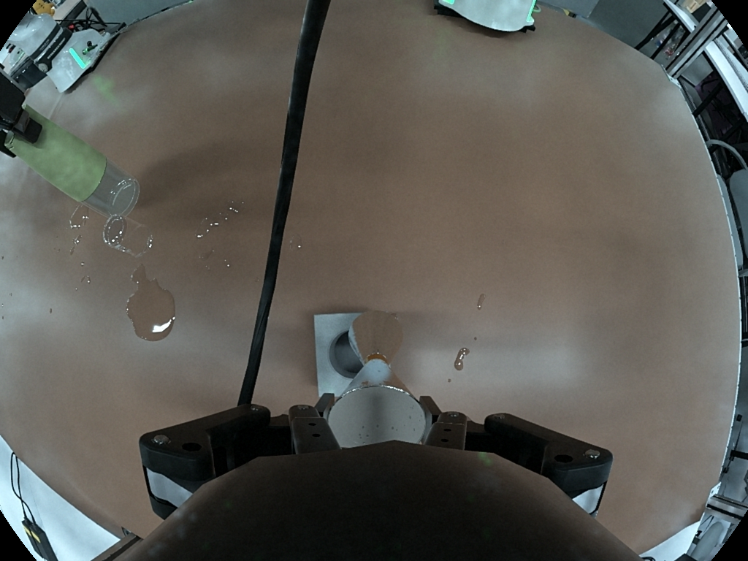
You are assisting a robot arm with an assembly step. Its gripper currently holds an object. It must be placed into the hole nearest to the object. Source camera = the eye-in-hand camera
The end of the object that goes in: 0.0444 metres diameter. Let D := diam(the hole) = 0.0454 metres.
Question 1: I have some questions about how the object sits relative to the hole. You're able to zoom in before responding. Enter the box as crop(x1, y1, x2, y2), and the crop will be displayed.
crop(220, 210, 510, 500)
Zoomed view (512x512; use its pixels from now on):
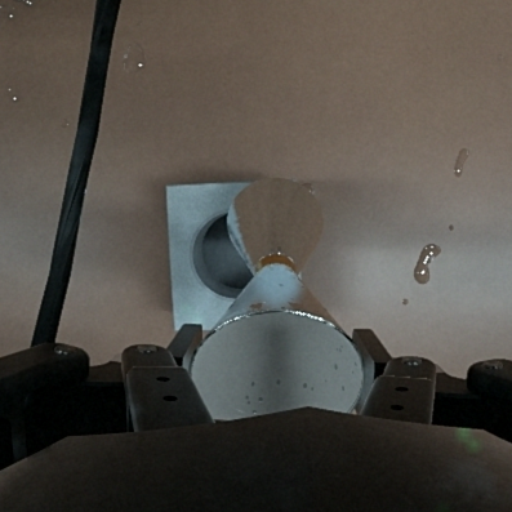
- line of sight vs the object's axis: 22°
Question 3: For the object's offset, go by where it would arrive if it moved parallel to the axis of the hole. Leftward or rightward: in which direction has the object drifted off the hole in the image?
Rightward
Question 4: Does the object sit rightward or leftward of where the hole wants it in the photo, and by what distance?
Rightward, 20 mm
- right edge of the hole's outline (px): (280, 255)
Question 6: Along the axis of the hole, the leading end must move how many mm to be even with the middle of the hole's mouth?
Can't tell exactly from nearly end-on: roughly 11 to 40 mm. A look from the side would help.
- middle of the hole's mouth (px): (236, 255)
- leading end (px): (275, 223)
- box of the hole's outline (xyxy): [192, 211, 280, 298]
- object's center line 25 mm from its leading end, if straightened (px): (275, 224)
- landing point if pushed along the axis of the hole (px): (275, 221)
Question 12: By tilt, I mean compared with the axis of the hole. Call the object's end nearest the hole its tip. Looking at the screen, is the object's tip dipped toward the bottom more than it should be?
No
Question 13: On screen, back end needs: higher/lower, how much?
Higher, 21°
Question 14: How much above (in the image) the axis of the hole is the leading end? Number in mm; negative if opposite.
+17
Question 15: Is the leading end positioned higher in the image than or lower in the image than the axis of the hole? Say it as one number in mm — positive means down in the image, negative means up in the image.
-17
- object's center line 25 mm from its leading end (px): (275, 245)
